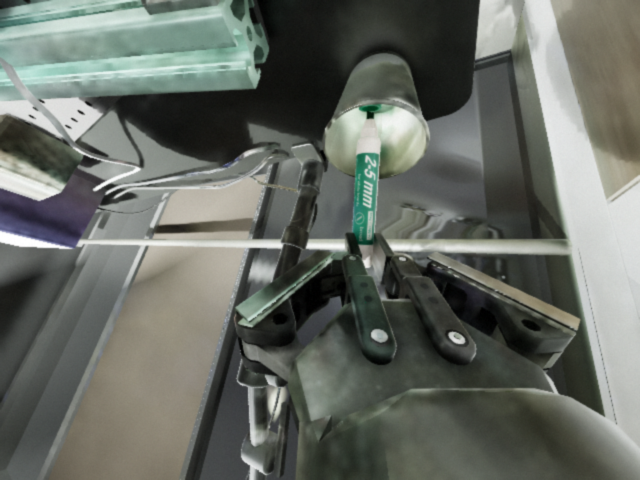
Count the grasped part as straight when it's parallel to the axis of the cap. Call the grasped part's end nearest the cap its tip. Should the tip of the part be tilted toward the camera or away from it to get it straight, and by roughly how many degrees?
Toward the camera, 7°
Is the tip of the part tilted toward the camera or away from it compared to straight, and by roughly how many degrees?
Away from the camera, 7°
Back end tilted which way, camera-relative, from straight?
Toward the camera.
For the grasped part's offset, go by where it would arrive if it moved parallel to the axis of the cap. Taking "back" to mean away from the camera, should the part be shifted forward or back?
back
